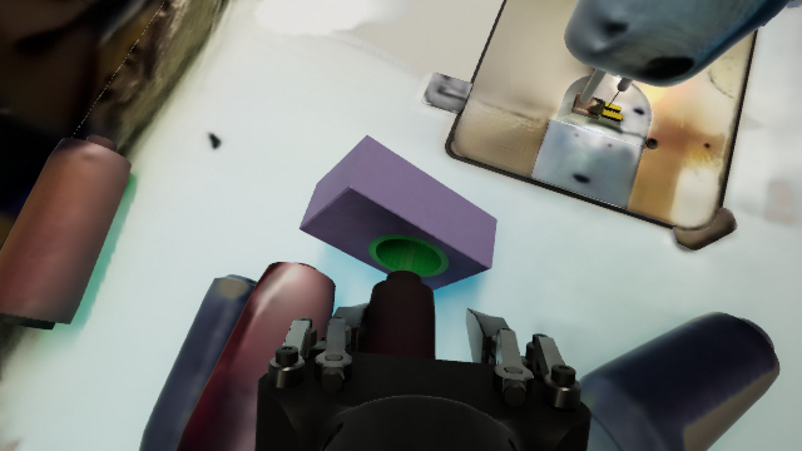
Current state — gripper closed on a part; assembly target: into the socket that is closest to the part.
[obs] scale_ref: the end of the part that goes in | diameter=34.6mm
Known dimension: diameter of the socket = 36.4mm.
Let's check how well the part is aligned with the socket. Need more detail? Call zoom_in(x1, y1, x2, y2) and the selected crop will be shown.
zoom_in(310, 240, 480, 410)
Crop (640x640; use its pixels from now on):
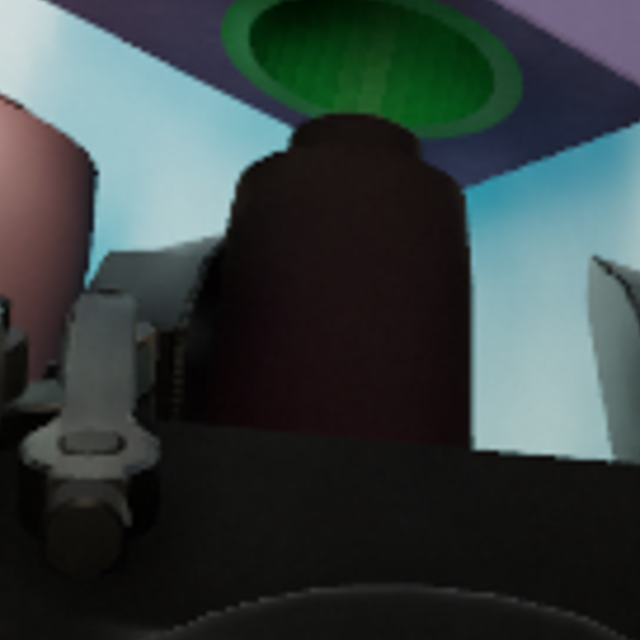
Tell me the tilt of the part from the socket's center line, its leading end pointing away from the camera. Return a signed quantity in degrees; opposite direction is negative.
1
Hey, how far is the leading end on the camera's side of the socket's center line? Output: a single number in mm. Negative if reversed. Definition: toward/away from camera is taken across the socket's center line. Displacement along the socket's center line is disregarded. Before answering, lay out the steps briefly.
Leading end at [355, 139], socket at [370, 63]
Gap along the axis ≈ 12.2 mm
Pushed straight in, it lands at [372, 64]
Its miss has a component of 0.3 px further from the camera
Scale that way ≈ 3.31 px/mm
Offset = 0.3 / 3.31 = 0.1 mm
Final answer: -0.1
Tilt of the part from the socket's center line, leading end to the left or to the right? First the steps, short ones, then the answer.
Leading end at [355, 139]
30 mm back along its center line: [340, 345]
If it were straight, that would be at [309, 341]
The difference has a component of 31.3 px to the right
At about 7.6 px/mm, that's 31.3 / 7.6 = 4.1 mm
Its tail end leans asin(4.1 / 30) = 8° that way, so its leading end points to the left
Final answer: Left
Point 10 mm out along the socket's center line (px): [356, 124]
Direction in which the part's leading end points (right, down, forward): [0.07, -0.83, 0.55]
